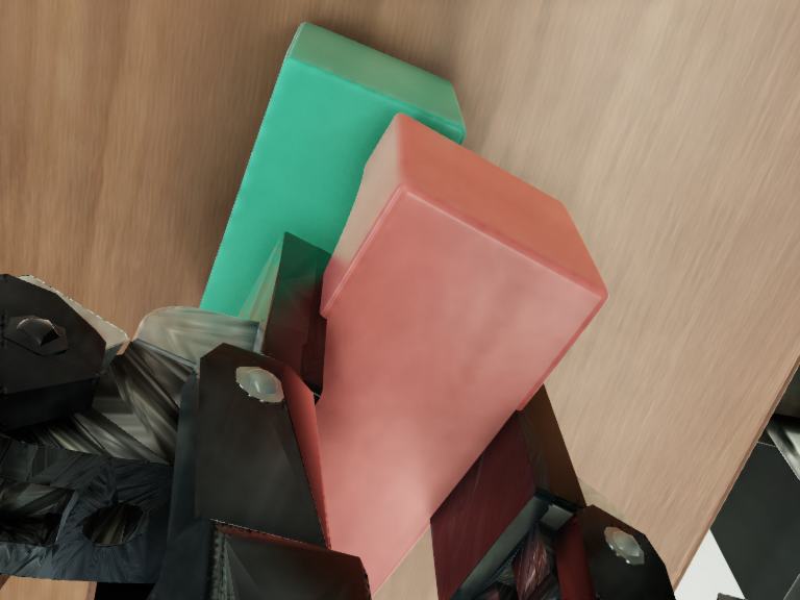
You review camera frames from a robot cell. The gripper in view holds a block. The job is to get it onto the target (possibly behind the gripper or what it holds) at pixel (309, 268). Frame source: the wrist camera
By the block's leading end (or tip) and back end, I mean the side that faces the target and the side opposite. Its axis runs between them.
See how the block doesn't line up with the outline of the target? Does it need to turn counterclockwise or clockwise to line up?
counterclockwise
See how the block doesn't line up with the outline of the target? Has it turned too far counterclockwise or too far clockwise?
clockwise
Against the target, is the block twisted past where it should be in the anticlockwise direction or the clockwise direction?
clockwise
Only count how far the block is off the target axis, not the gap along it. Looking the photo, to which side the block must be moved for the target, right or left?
Left
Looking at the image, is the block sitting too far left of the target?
No
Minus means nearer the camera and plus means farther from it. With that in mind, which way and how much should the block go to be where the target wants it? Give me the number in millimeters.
-5.7 mm
